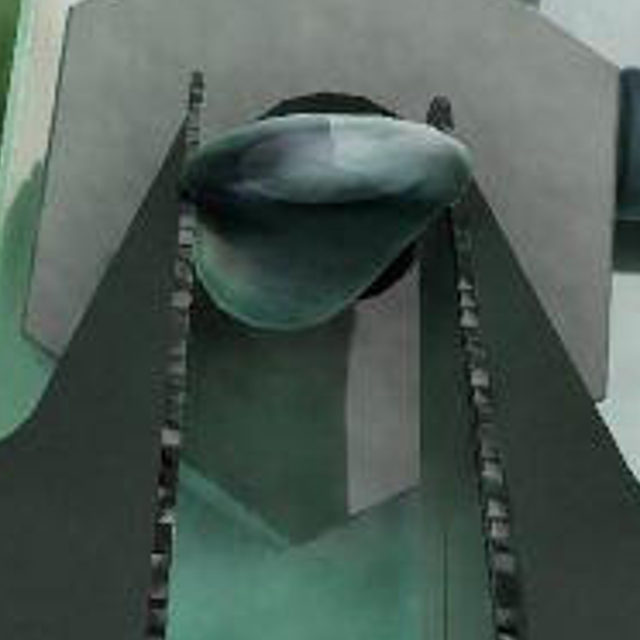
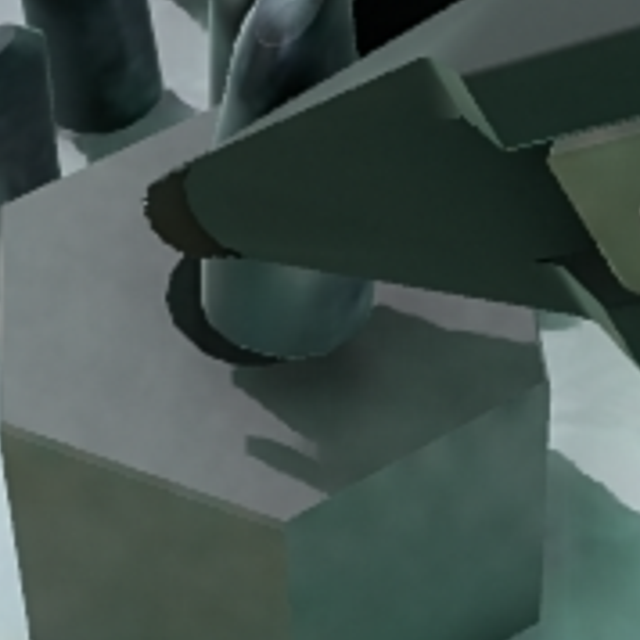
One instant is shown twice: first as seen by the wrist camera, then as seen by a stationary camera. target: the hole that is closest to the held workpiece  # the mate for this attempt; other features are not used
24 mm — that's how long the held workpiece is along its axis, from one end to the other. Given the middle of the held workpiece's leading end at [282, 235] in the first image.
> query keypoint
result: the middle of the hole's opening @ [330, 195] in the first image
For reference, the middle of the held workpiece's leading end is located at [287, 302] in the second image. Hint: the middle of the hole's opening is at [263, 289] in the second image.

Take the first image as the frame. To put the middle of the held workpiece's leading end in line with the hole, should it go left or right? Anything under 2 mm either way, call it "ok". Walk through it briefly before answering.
Leading end at [282, 235], hole at [330, 195]
Gap along the axis ≈ 2.7 mm
Pushed straight in, it lands at [279, 243]
Its miss has a component of 50.8 px left
Scale that way ≈ 16.27 px/mm
Offset = 50.8 / 16.27 = 3.1 mm
Answer: right
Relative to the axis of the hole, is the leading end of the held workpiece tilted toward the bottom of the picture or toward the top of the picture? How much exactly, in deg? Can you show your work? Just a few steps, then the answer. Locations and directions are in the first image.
Leading end at [282, 235]
20 mm back along its center line: [321, 183]
If it were straight, that would be at [302, 169]
The difference has a component of 13.1 px toward the bottom of the picture
At about 19.88 px/mm, that's 13.1 / 19.88 = 0.7 mm
Its tail end leans asin(0.7 / 20) = 2° that way, so its leading end points toward the top of the picture
Answer: up, 2 deg
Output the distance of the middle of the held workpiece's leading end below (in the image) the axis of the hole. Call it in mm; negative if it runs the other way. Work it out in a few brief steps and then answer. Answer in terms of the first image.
Leading end at [282, 235], hole at [330, 195]
Gap along the axis ≈ 2.7 mm
Pushed straight in, it lands at [279, 243]
Its miss has a component of 48.4 px toward the bottom of the picture
Scale that way ≈ 16.4 px/mm
Offset = 48.4 / 16.4 = 3.0 mm
Answer: 3.0
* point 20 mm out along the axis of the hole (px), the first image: [358, 124]
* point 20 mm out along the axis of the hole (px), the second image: [251, 60]
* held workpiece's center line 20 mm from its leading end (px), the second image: [292, 60]
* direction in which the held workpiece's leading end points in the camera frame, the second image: [-0.01, 0.75, 0.66]
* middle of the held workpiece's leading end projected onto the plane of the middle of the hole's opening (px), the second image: [289, 332]
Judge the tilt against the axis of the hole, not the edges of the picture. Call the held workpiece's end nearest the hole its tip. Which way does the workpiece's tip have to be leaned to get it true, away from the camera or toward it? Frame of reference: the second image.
Away
